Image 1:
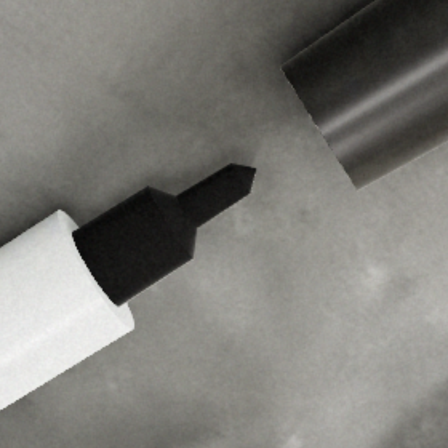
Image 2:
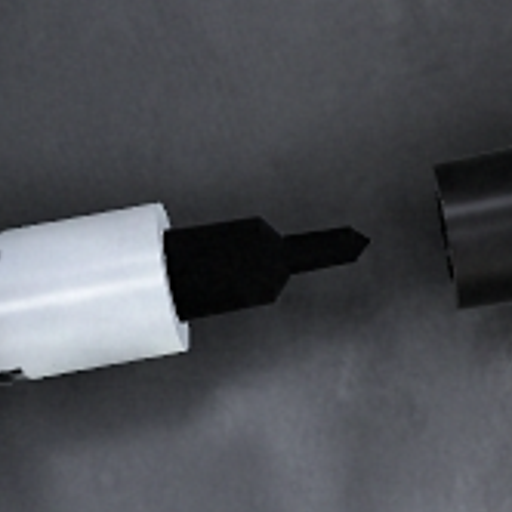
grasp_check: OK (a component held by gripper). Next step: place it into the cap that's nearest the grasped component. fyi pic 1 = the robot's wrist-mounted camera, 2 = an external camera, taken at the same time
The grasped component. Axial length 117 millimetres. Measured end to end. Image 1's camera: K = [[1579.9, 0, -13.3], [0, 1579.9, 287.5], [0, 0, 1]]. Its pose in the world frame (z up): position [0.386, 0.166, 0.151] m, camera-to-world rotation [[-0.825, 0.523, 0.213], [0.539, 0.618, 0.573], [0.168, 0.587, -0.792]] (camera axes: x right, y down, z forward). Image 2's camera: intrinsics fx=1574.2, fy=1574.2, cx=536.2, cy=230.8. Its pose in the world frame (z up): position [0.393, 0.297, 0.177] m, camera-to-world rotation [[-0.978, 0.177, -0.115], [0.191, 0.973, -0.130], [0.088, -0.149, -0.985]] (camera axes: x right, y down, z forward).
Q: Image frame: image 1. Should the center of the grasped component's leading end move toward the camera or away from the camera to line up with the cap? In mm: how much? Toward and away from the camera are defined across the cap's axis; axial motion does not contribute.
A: away, 1.6 mm

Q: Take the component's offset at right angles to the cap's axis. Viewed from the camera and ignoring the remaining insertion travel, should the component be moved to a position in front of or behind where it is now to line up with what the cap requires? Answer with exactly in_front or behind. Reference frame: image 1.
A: behind

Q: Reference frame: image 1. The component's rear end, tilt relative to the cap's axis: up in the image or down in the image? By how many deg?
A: 0 degrees

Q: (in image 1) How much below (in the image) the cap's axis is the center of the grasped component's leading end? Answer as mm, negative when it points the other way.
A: 0.1
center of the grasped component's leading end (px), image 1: (256, 168)
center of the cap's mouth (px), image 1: (318, 129)
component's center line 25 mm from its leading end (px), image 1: (66, 287)
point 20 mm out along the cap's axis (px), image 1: (163, 225)
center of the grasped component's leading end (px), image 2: (371, 240)
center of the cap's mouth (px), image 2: (445, 237)
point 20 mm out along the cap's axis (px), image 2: (259, 271)
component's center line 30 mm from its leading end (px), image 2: (86, 292)
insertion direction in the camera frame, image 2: [0.98, -0.18, 0.10]
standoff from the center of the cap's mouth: 7.8 mm
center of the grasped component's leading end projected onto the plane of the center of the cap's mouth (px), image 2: (443, 227)
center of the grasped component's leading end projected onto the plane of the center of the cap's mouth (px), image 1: (319, 129)
